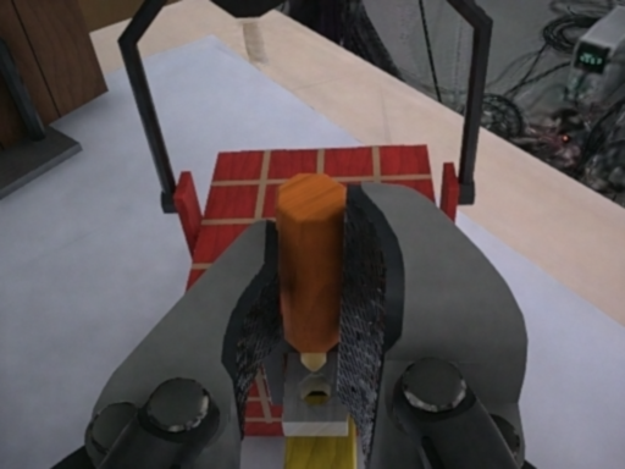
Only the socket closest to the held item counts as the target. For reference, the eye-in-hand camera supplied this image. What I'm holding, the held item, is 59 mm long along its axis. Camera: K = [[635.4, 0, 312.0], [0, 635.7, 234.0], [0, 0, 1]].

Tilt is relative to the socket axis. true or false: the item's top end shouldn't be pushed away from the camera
false
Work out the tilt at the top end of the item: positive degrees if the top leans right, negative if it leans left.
+3°
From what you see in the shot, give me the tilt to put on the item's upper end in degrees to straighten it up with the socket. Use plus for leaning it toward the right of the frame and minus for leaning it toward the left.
-3°
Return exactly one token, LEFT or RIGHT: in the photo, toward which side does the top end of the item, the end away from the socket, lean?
RIGHT
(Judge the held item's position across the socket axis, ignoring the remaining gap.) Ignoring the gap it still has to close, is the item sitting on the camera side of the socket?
No
